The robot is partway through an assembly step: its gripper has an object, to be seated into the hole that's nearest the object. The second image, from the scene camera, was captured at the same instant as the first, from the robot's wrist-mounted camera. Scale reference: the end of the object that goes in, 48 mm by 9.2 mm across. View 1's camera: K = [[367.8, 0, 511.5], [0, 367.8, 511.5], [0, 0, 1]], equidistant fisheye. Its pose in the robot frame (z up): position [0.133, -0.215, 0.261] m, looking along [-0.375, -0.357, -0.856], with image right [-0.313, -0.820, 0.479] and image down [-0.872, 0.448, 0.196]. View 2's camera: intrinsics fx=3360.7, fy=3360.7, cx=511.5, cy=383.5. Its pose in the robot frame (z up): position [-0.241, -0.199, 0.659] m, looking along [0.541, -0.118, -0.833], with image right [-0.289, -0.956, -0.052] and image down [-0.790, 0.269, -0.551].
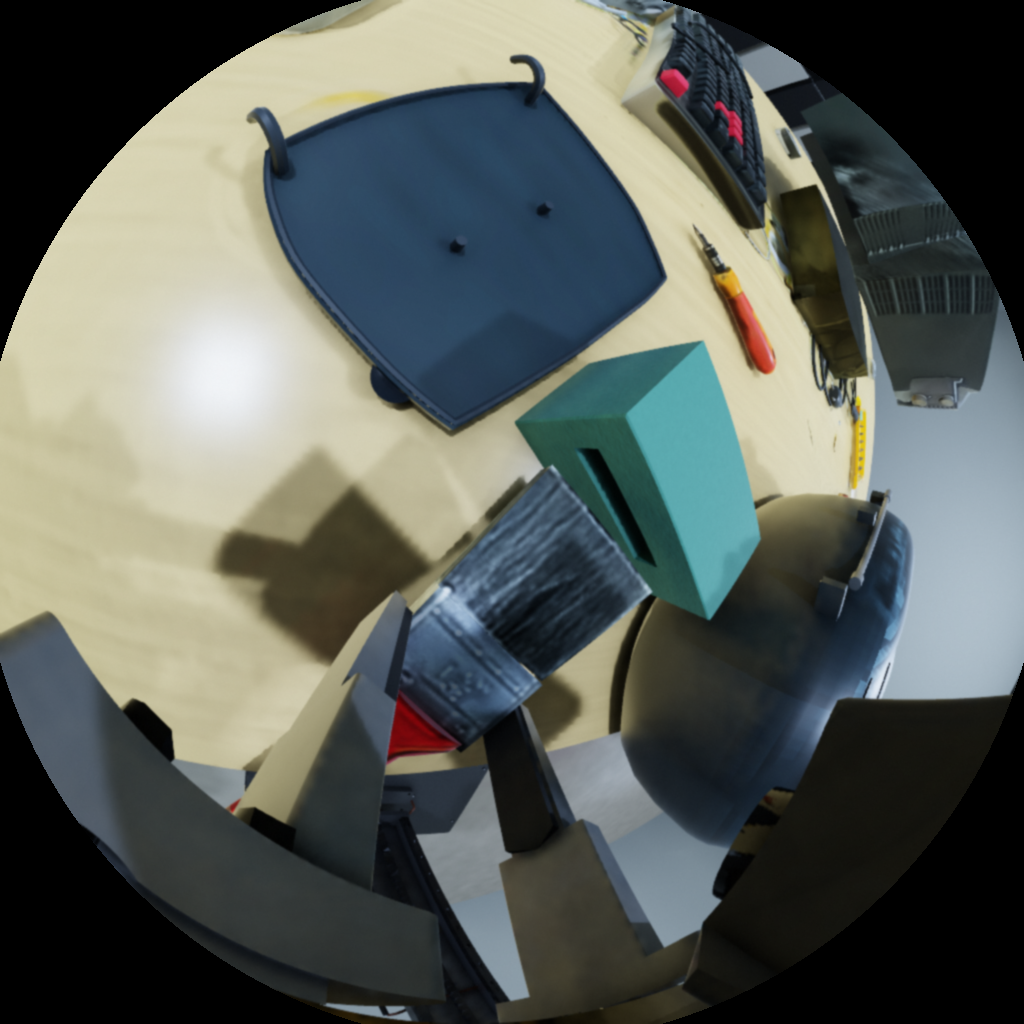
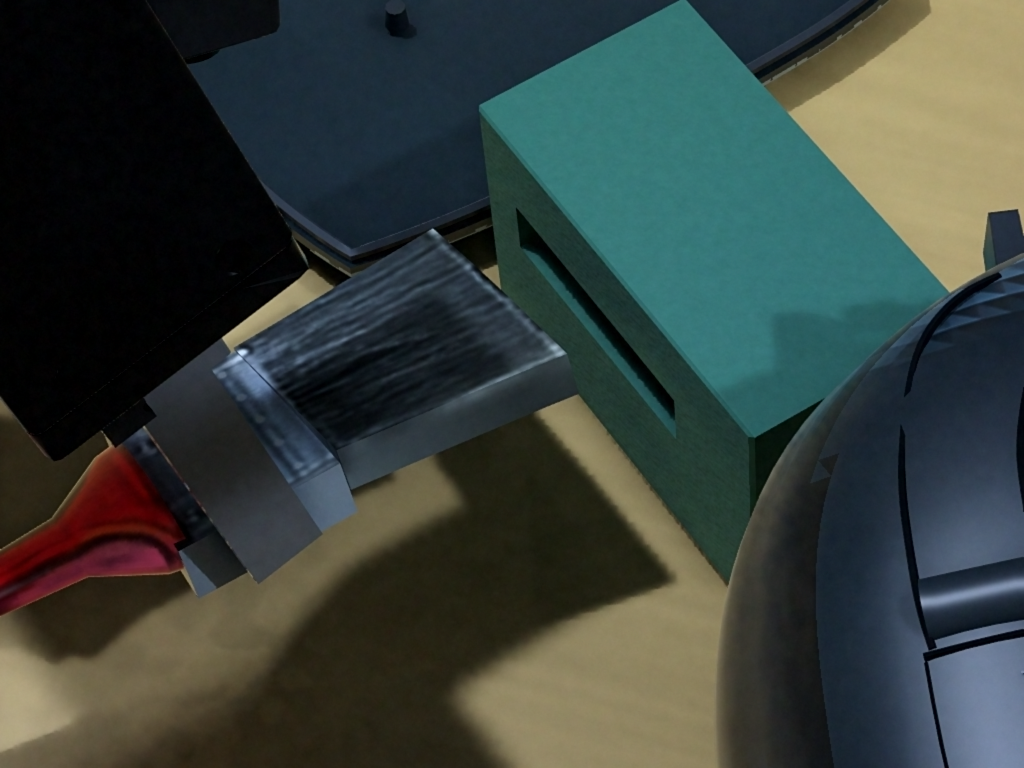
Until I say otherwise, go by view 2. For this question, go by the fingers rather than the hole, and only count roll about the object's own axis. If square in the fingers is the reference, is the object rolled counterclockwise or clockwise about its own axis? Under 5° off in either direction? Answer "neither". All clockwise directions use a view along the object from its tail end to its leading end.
neither
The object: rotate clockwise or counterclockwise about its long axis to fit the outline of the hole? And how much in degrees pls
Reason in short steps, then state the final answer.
Across its leading end, its midline runs from (499, 287) to (512, 327)
Matched to the hole, that would run from (503, 292) to (508, 323)
So it's rolled about 18° counterclockwise
=> 18° clockwise
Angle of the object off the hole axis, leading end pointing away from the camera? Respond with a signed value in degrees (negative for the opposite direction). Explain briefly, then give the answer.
If it were straight, the object would be seen about 75° from end-on
It's seen about 76° from end-on
Its tail end leans 76 - 75 = 1° away from the camera, so its leading end points toward the camera
=> -1
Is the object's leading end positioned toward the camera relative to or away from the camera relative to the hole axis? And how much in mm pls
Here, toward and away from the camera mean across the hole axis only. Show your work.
View 2: leading end at (505, 307), hole at (594, 320)
View 1: leading end at (600, 531), hole at (620, 512)
Let g be the gap along the axis, d the offset away from view 2's camera, and s the offset downward in view 2
s ≈ -9.3 mm
In view 2 it looks 12.3 mm out along the axis: 0.96 g + 0.28 d = 12.3
In view 1 it looks -0.4 mm across the axis (right is positive): -0.95 d + 0.31 s = -0.4
Solving: g = 13.6 mm, d = -2.6 mm
=> 2.6 mm toward
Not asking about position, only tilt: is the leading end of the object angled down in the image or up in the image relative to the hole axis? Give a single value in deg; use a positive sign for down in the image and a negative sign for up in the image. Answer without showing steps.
-1
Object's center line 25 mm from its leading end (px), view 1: (538, 594)
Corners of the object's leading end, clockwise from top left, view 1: (541, 468), (553, 463), (653, 591), (636, 587)
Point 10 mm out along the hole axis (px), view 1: (600, 533)
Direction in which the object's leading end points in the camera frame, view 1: [0.72, -0.66, 0.23]
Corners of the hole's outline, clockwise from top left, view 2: (515, 205), (674, 399), (676, 439), (520, 246)
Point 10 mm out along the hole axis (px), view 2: (546, 347)
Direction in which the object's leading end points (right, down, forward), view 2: [0.85, -0.48, 0.24]
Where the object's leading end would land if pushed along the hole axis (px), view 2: (572, 271)
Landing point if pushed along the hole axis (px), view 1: (628, 500)
